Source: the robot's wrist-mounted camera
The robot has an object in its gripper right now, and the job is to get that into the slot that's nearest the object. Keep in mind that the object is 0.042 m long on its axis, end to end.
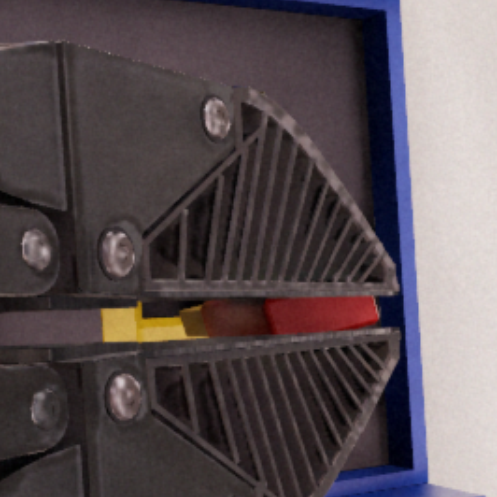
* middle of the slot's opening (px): (184, 300)
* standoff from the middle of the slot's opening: 15.8 mm
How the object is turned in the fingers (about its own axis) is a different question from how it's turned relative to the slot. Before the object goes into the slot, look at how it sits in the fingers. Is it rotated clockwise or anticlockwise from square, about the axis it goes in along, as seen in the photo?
It's rotated anticlockwise from square.
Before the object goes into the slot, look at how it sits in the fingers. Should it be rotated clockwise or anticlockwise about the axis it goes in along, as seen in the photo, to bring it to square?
It should be rotated clockwise.
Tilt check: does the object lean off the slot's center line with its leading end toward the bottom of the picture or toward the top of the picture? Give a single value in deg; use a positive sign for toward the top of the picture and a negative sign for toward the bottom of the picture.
-1
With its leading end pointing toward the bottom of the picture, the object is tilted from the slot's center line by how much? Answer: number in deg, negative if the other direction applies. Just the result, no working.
+1
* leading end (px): (217, 314)
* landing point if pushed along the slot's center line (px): (185, 314)
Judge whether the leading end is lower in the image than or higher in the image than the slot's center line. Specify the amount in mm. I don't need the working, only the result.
lower, 2.4 mm
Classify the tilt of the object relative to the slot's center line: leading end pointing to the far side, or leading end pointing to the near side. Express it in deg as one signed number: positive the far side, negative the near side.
-1
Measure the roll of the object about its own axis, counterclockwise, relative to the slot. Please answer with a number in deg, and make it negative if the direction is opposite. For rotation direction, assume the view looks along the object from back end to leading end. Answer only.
+12
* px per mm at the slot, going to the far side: 6.2
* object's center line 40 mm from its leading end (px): (318, 311)
